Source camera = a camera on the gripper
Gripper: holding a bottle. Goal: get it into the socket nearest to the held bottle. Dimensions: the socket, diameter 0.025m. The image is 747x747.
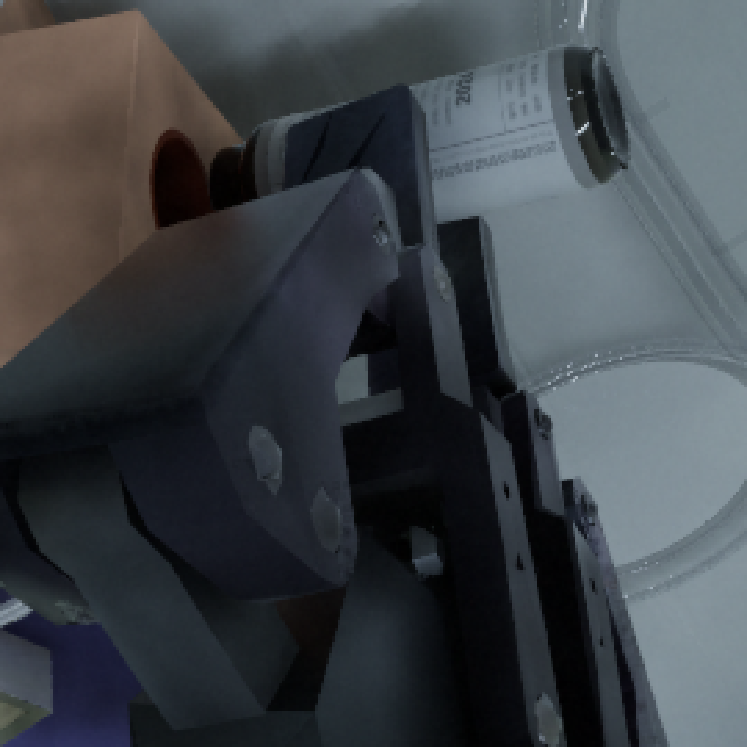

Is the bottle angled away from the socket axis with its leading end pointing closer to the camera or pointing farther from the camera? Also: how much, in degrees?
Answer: farther, 11°

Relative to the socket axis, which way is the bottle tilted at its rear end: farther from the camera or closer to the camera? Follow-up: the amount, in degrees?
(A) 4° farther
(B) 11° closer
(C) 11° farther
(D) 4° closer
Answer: B

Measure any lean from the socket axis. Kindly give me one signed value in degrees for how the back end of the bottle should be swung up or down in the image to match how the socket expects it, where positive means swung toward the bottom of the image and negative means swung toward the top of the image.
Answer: +2°

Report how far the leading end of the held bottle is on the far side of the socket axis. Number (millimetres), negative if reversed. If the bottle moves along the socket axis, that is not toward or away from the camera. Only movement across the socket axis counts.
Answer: 13.4

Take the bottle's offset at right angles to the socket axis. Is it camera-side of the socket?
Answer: No.

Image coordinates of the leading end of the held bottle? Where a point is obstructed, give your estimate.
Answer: (237, 194)

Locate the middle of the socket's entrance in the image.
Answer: (185, 207)

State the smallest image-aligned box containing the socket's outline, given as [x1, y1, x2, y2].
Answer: [154, 137, 213, 278]

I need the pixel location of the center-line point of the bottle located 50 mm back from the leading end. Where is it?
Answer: (495, 137)

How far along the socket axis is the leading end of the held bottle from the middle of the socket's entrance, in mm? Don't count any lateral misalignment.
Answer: 5.0 mm

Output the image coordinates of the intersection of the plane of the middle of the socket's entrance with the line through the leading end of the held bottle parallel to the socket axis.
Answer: (211, 198)

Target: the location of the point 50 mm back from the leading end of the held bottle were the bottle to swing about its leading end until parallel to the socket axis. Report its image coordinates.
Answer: (508, 144)

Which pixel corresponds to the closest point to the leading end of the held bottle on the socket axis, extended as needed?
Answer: (212, 203)
